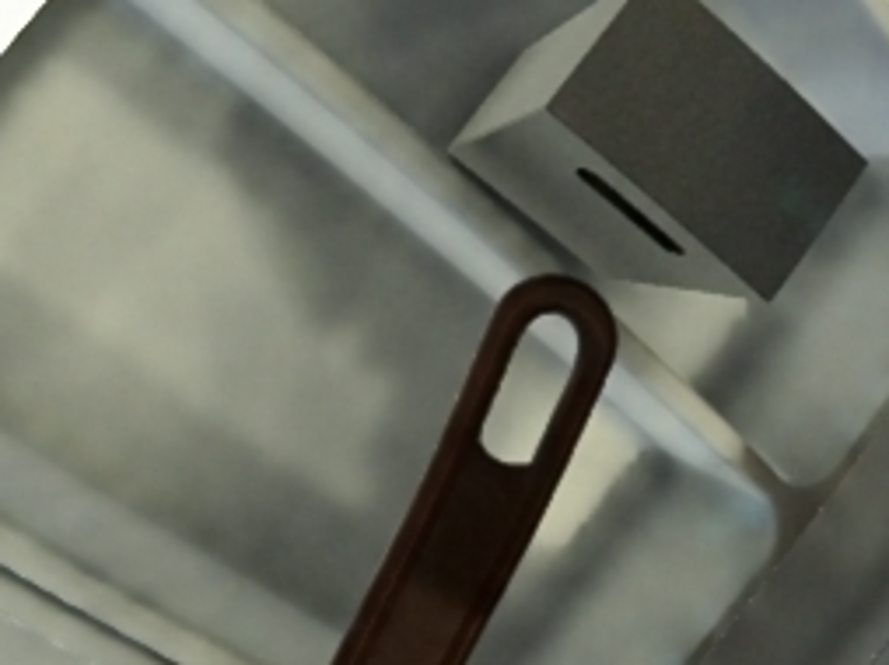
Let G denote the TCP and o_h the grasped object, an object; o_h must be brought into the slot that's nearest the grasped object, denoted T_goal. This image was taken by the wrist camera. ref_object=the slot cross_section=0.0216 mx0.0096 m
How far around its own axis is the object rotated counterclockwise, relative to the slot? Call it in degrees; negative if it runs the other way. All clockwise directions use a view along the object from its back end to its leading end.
5.3

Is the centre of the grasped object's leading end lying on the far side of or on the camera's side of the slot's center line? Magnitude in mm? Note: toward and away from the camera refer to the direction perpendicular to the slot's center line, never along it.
Unclear from this view: probably between 10.0 mm to the camera's side and 1.0 mm to the far side. I'd look again from closer, or from another side.

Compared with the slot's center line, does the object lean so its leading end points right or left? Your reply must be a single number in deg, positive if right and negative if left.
-12.7

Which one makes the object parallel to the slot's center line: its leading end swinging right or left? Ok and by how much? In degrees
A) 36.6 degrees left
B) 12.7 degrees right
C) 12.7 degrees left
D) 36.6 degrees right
B

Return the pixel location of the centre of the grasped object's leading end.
x=579, y=279

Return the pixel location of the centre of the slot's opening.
x=630, y=211

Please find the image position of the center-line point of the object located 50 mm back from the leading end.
x=439, y=579

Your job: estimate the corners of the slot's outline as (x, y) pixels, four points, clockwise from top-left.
x=569, y=169, x=587, y=166, x=691, y=256, x=669, y=254

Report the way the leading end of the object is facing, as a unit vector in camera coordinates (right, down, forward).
[0.42, -0.91, -0.05]

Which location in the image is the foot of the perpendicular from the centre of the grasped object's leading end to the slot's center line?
x=576, y=282

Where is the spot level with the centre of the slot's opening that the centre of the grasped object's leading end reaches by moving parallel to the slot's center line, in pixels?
x=634, y=206
